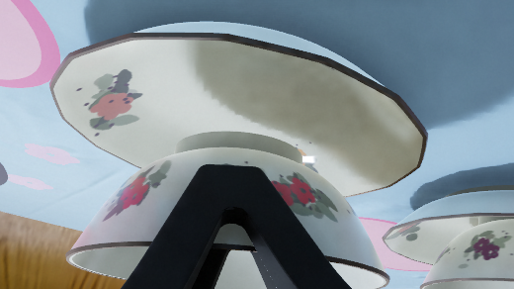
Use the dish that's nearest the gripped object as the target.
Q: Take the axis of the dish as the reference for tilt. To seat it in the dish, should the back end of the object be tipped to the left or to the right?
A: left
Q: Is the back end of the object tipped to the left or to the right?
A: right
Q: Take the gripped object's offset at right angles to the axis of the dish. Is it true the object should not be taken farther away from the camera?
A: No
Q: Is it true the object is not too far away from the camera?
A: Yes
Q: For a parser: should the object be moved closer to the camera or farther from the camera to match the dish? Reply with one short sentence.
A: It should be moved farther from the camera.
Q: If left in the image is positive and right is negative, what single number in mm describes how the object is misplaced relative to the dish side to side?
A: -1.0 mm
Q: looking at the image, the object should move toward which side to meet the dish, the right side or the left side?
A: the left side
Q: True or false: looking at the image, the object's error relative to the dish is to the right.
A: True
